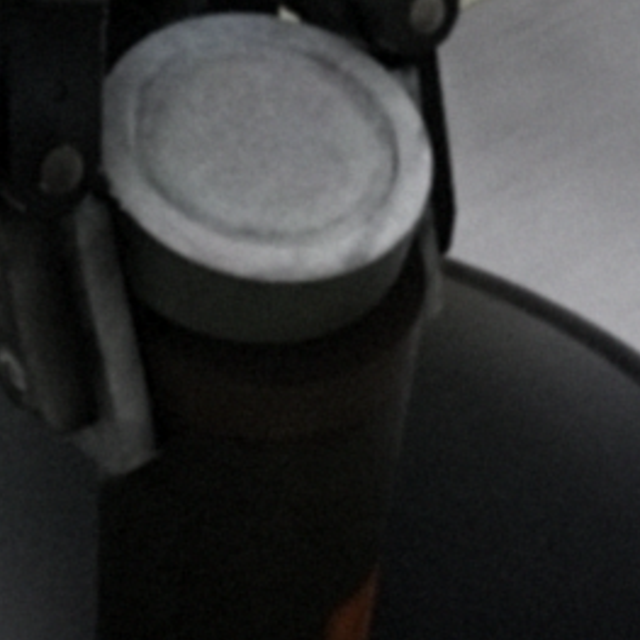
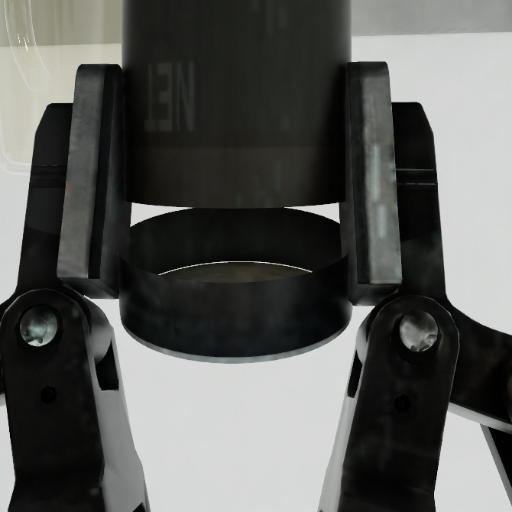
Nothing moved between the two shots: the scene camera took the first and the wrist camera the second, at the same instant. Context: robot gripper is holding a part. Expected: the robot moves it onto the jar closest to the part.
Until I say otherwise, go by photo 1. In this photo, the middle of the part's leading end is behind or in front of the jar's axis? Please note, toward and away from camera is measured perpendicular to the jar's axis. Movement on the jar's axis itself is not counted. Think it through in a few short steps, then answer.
Photo 1: leading end at (245, 206), jar at (264, 263)
Photo 2: leading end at (234, 237), jar at (237, 198)
Let g be the gap along the axis, d the offset away from photo 1's camera, and s the offset to the right in photo 1
s ≈ -2.9 mm
In photo 1 it looks 6.8 mm out along the axis: 0.73 g + 0.69 d + 0.01 s = 6.8
In photo 2 it looks 6.8 mm out along the axis: 1.0 g + 0.06 d - 0.05 s = 6.8
Solving: g = 6.5 mm, d = 3.0 mm
Final answer: behind
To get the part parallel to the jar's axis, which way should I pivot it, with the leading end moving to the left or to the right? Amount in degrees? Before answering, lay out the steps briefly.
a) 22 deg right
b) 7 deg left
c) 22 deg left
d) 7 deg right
Leading end at (245, 206)
10 mm back along its center line: (260, 154)
If it were straight, that would be at (250, 143)
The difference has a component of 10.4 px to the right
At about 8.41 px/mm, that's 10.4 / 8.41 = 1.2 mm
Its tail end leans asin(1.2 / 10) = 7° that way, so its leading end points to the left
Final answer: d
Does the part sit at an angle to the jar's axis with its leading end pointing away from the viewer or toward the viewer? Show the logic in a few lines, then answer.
If it were straight, the part would be seen about 48° from end-on
It's seen about 40° from end-on
Its tail end leans 48 - 40 = 8° toward the viewer, so its leading end points away from the viewer
Final answer: away
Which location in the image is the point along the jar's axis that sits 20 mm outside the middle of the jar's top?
(276, 139)
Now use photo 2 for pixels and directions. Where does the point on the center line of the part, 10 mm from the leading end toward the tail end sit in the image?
(235, 292)
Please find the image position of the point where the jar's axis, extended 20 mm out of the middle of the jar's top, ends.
(238, 310)
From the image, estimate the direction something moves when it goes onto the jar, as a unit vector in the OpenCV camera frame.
[-0.01, -1.00, -0.01]
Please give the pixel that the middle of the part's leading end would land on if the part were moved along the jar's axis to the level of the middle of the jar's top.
(234, 199)
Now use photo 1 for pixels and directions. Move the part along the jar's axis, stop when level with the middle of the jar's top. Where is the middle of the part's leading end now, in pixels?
(242, 244)
